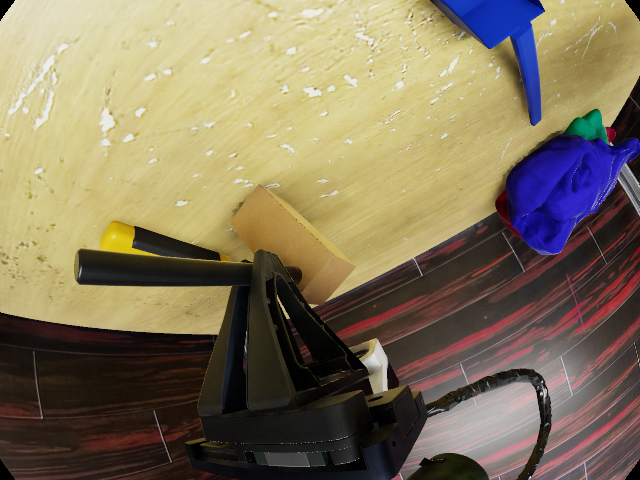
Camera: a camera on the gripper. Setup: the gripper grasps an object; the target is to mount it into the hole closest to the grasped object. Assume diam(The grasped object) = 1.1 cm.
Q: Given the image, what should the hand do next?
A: Tilt the object's back end 8° up in the image, pivoting on its leading end. Move the object 0.8 mm away from the camera. Then guide it straight in.
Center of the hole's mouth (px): (293, 276)
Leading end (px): (291, 274)
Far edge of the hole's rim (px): (284, 273)
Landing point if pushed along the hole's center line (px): (294, 275)
